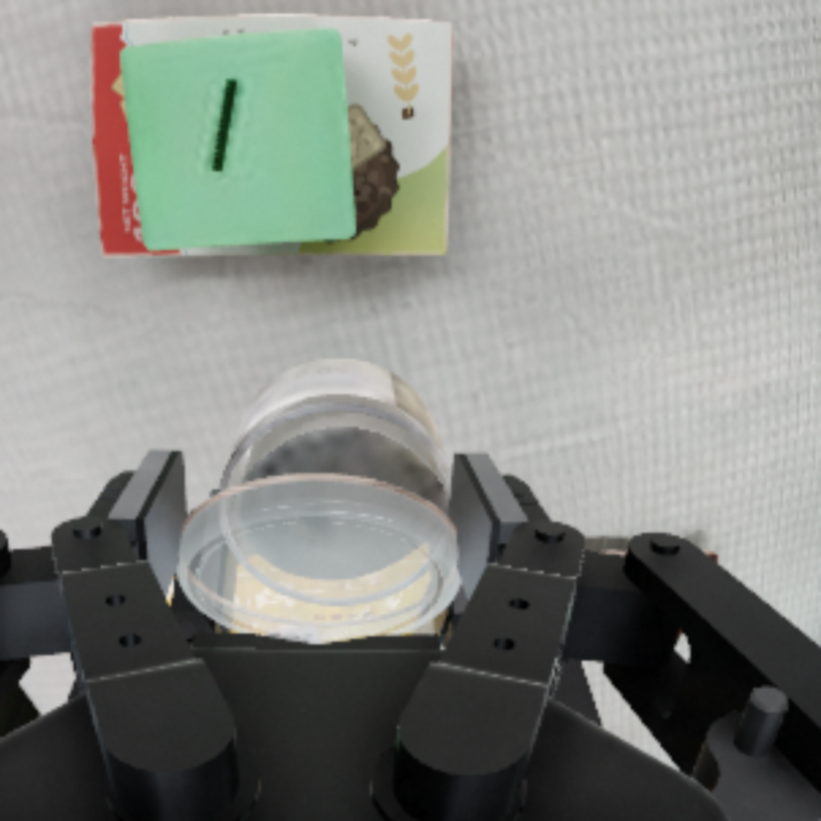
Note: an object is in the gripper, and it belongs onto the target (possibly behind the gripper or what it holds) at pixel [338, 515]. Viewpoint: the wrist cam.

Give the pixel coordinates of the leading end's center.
(319, 559)

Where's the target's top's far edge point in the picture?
(337, 608)

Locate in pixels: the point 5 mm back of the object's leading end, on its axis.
(319, 579)

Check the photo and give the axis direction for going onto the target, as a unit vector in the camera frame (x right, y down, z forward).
[0.01, -0.38, 0.92]

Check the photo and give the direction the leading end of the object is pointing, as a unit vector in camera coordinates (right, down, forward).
[0.02, -0.70, 0.71]

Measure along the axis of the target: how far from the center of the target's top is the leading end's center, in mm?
18.3 mm

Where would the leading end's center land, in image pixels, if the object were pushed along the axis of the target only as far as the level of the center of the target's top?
(320, 515)

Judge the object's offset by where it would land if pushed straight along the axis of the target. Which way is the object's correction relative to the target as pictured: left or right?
Right

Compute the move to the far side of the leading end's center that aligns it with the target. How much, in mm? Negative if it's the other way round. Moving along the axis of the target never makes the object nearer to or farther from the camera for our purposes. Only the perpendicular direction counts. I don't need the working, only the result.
0.1

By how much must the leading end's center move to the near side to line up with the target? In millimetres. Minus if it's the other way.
-0.1

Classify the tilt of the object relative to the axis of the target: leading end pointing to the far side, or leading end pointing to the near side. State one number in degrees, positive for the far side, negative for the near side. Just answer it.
-22.1
